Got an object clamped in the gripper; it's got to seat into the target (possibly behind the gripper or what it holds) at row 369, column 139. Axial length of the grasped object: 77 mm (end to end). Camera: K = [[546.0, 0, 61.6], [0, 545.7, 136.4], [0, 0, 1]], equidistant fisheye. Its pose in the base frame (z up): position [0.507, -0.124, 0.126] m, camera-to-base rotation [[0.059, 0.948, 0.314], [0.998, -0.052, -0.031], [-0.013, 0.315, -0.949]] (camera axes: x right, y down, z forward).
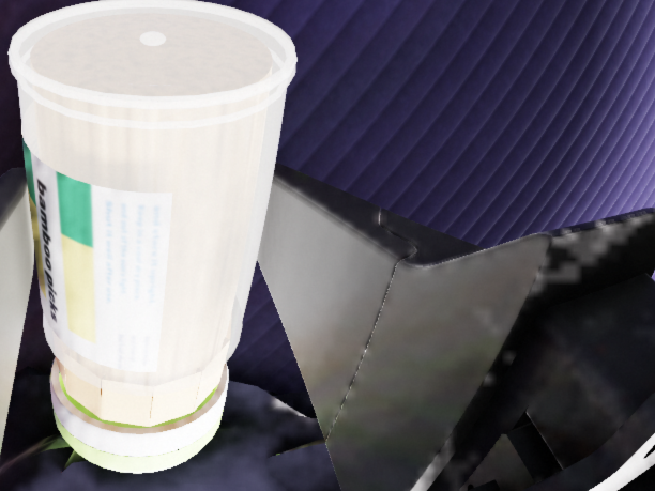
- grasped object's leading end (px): (140, 355)
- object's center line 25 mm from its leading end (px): (144, 281)
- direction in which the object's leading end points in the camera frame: [0.06, 0.87, 0.50]
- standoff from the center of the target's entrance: 9.4 mm
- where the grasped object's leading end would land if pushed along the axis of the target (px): (139, 383)
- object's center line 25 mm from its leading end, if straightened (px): (141, 266)
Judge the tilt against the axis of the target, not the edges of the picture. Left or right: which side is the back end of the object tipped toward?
Right
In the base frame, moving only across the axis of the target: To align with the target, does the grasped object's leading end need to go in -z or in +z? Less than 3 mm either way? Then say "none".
-z
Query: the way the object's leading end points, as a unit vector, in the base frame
[0.98, 0.00, -0.20]
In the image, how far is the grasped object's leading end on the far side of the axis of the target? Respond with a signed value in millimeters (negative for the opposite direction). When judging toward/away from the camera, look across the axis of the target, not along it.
-5.3
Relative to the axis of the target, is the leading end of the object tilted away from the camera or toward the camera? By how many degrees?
12° away
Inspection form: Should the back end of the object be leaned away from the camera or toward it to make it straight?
The back end should be leaned 12° away from the camera.
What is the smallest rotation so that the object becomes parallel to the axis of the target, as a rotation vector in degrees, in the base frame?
[0, -12, 0]
